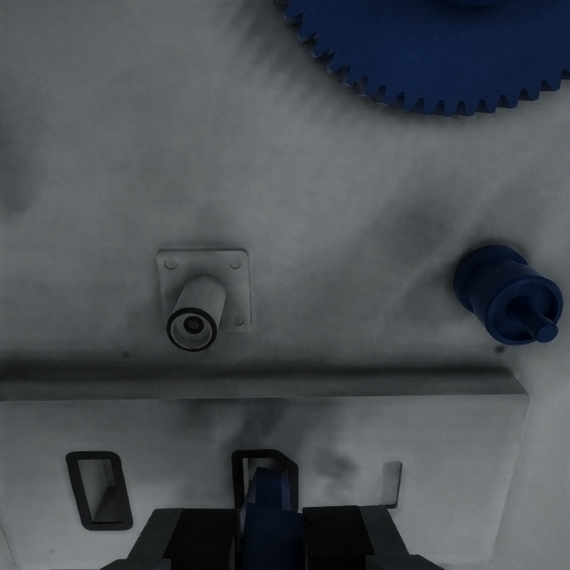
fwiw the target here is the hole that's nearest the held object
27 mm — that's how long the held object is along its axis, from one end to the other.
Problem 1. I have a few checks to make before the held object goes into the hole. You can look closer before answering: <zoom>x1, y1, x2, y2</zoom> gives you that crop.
<zoom>150, 390, 330, 570</zoom>
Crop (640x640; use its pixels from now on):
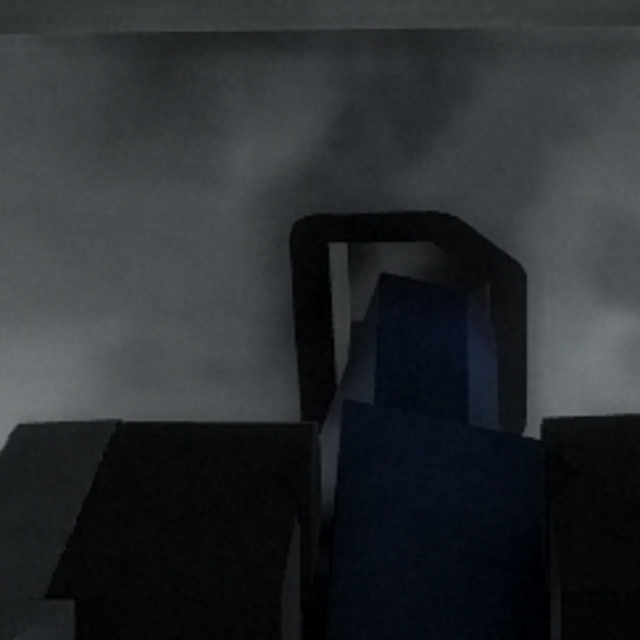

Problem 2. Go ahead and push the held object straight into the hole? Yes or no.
Yes. It's lined up and straight, so guide it straight in.
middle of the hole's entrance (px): (411,354)
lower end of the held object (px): (404,388)
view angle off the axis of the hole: 47°
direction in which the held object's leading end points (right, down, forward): [-0.01, -0.40, 0.91]
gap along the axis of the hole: 2 mm
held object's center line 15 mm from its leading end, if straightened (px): (395,622)
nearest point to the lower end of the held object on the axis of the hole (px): (410,383)
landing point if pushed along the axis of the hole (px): (405,359)
